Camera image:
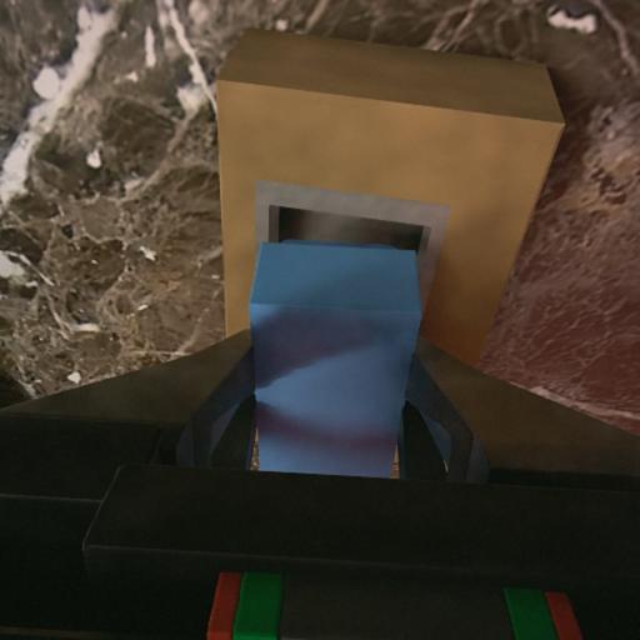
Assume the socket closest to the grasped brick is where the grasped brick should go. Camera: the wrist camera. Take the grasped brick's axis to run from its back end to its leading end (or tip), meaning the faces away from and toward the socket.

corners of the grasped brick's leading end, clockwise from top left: (275, 237), (402, 244), (377, 416), (280, 411)
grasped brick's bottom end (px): (333, 338)
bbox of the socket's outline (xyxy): [264, 204, 431, 420]

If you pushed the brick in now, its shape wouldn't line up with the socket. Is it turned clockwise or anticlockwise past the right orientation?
It's turned anticlockwise past it.

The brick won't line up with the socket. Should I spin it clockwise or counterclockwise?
Spin it 3° clockwise.
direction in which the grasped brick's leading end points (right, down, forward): [0.05, -0.69, 0.72]
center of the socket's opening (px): (335, 328)
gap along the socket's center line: 0.0037 m
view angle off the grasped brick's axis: 45°
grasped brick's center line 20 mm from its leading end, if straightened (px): (322, 402)
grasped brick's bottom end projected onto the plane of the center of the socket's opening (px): (334, 328)
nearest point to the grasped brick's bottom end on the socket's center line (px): (334, 338)

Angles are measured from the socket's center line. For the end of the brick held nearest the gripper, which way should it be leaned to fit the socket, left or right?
left

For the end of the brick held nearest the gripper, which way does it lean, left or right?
right
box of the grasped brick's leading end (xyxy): [275, 237, 402, 416]
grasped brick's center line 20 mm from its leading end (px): (329, 403)
